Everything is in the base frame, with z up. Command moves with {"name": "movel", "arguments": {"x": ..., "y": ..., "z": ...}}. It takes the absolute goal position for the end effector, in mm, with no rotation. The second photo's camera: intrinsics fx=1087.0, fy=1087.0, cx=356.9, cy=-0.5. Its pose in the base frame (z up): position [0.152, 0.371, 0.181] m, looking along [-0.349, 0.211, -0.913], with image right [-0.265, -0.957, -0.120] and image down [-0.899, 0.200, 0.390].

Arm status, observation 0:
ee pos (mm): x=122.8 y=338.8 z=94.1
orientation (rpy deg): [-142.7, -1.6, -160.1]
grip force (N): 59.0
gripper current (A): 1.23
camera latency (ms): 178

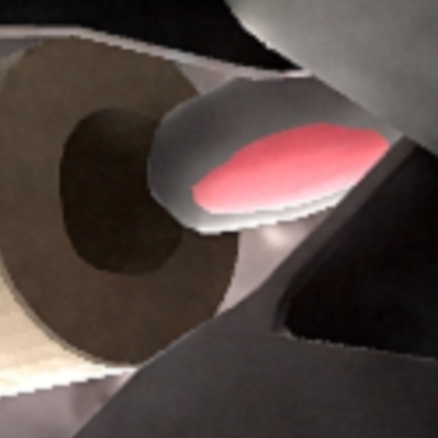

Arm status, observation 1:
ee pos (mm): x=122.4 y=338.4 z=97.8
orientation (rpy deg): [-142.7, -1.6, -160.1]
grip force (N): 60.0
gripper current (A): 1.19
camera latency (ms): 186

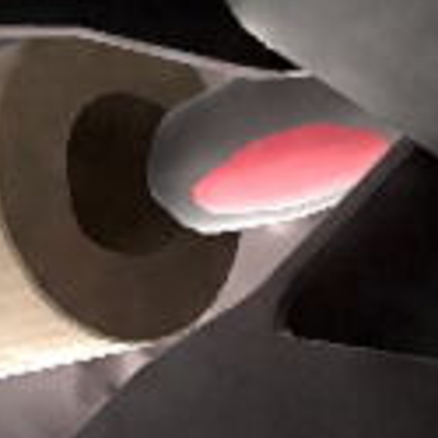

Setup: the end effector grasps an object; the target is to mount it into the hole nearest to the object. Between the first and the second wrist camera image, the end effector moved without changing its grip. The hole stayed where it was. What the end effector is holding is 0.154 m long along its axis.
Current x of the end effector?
122.4
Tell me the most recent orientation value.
[-142.7, -1.6, -160.1]
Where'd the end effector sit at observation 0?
x=122.8 y=338.8 z=94.1
